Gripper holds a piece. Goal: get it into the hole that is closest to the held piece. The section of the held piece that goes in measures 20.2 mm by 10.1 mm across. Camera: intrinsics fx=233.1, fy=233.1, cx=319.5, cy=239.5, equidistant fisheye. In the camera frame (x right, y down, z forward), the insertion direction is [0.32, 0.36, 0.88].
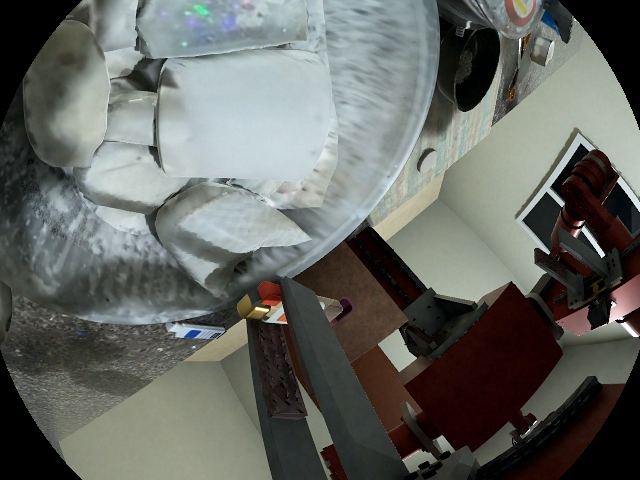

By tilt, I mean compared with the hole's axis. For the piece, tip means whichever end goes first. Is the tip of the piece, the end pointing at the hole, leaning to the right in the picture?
Yes

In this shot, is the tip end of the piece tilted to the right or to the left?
It's tilted to the right.

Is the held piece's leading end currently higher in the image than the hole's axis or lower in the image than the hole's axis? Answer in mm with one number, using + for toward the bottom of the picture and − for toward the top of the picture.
+3

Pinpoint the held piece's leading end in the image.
(331, 313)

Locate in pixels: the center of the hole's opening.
(338, 311)

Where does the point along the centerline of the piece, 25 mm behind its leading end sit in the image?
(310, 310)

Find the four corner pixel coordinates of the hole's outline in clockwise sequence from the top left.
(322, 313), (345, 296), (354, 308), (331, 325)

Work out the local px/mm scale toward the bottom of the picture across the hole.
1.3

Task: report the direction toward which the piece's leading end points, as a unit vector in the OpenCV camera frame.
[0.54, 0.32, 0.78]

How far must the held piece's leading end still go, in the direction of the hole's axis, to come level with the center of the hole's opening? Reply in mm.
Unclear when looking along the axis: about 15 to 34 mm. A side view would settle it.

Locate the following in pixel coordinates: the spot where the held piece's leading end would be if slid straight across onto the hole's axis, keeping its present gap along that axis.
(331, 309)

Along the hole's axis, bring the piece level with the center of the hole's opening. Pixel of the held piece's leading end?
(338, 314)

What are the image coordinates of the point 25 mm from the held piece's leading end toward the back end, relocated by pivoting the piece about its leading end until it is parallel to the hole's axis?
(319, 310)
